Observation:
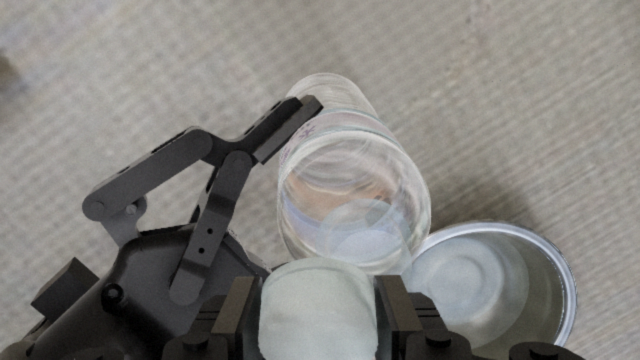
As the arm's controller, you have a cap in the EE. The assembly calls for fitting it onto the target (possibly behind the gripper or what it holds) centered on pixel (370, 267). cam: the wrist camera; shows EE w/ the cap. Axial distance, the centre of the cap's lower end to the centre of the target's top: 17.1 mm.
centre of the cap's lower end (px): [318, 296]
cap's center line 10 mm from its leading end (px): [317, 327]
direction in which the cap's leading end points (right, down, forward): [0.01, -0.63, 0.78]
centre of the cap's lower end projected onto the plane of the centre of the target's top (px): [314, 267]

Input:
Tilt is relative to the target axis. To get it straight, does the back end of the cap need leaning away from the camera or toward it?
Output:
Toward the camera

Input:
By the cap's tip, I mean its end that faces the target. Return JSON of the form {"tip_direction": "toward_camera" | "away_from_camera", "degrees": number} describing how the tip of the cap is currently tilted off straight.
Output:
{"tip_direction": "toward_camera", "degrees": 19}

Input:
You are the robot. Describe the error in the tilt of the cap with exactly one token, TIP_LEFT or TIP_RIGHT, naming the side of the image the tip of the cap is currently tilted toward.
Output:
TIP_RIGHT

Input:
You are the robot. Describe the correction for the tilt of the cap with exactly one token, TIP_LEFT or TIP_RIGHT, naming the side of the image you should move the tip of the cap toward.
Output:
TIP_LEFT

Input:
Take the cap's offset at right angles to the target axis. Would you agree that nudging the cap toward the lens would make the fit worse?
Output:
Yes

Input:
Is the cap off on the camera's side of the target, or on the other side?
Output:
the camera's side
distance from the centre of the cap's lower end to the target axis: 16.8 mm
